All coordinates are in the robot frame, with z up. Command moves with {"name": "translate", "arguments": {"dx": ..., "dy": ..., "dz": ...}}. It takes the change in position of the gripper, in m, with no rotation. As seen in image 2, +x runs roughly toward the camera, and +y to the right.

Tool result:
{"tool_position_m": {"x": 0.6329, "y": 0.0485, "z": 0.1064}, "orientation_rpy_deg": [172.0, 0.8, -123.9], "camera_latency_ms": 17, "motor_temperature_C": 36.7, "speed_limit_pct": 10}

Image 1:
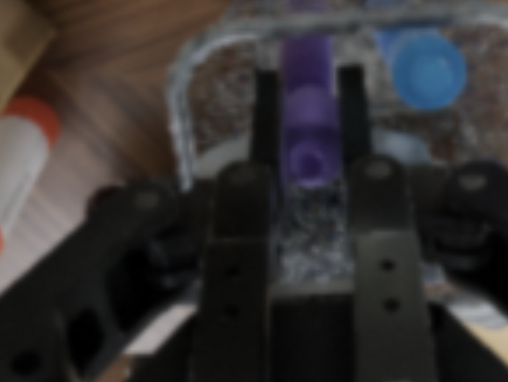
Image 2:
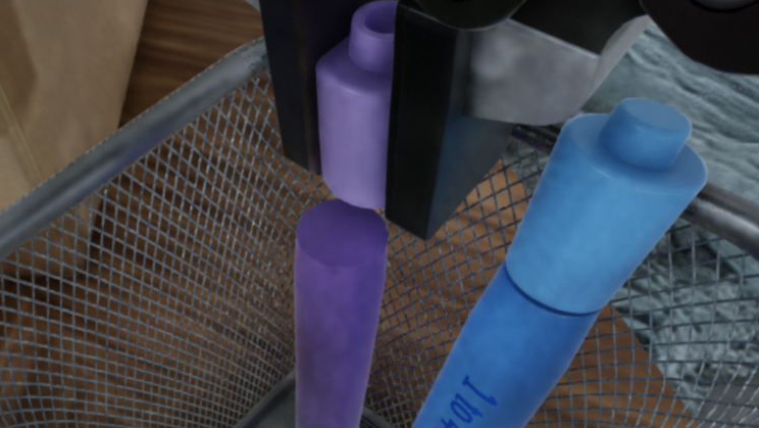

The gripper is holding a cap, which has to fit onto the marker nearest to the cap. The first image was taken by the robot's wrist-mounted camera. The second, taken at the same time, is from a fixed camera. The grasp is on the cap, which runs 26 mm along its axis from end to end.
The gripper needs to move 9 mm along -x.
{"name": "translate", "arguments": {"dx": -0.0090, "dy": 0.0000, "dz": 0.0000}}

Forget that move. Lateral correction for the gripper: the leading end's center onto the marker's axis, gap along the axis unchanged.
{"name": "translate", "arguments": {"dx": 0.0015, "dy": -0.0038, "dz": 0.0000}}

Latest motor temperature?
36.7 C
